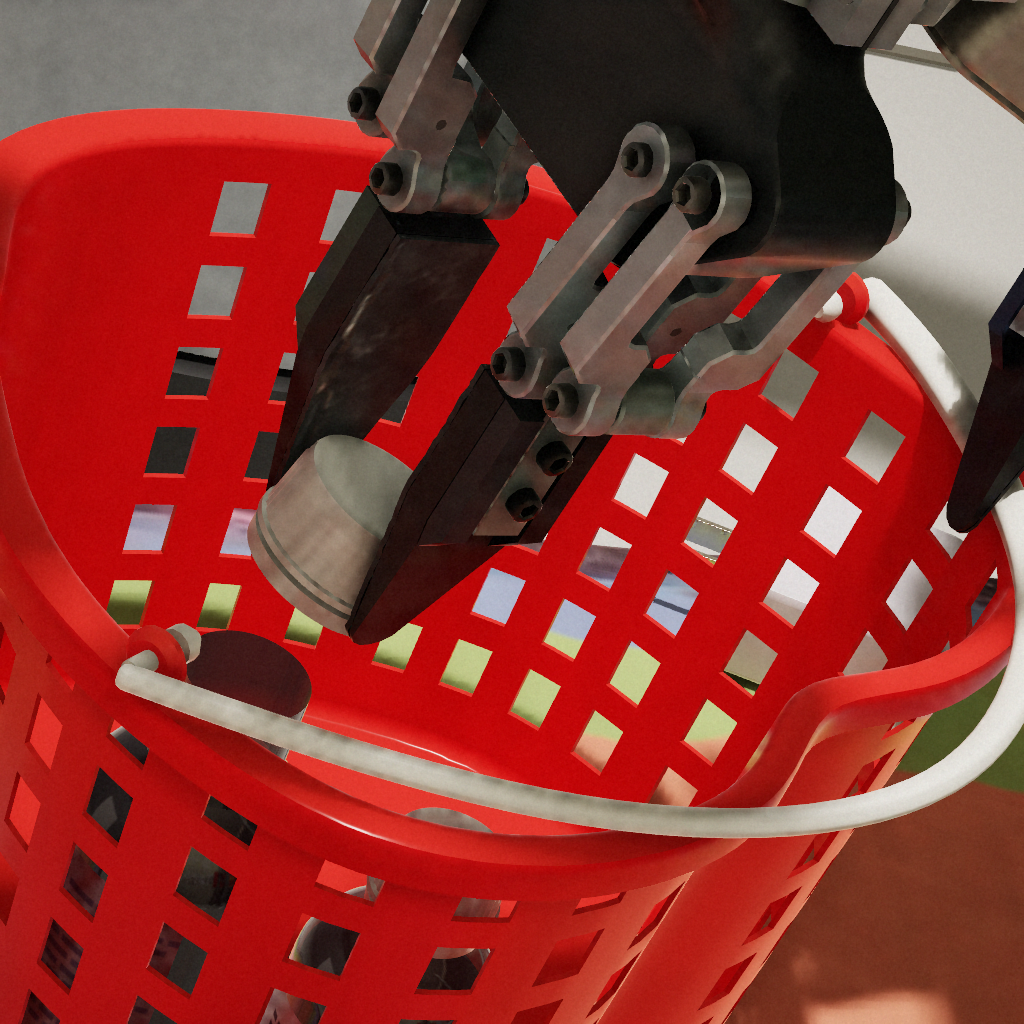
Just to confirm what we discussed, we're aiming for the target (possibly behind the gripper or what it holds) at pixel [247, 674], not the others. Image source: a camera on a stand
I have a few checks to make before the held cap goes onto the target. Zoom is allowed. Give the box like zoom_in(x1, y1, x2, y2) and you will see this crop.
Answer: zoom_in(90, 360, 500, 770)
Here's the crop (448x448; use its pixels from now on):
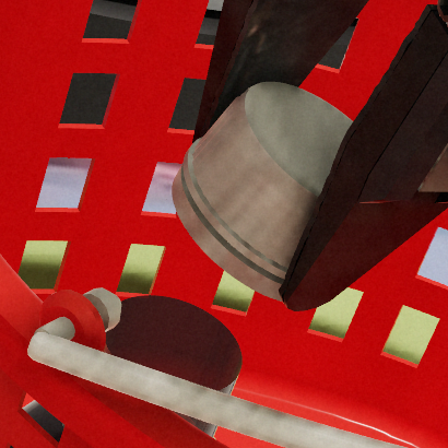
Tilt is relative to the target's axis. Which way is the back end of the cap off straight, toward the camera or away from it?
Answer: Away from the camera, by 7°.
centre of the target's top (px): [172, 343]
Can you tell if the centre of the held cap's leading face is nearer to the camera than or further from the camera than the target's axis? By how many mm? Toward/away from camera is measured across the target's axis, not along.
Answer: further, 7 mm
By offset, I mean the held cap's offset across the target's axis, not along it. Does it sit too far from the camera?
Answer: Yes.
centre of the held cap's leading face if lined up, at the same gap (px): [208, 249]
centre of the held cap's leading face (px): [250, 235]
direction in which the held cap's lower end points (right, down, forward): [-0.58, 0.69, 0.43]
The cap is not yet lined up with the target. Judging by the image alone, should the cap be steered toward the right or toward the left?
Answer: Toward the left
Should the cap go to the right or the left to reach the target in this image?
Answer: The left
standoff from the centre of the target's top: 19 mm
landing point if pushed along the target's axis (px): [213, 329]
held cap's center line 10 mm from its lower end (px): [288, 189]
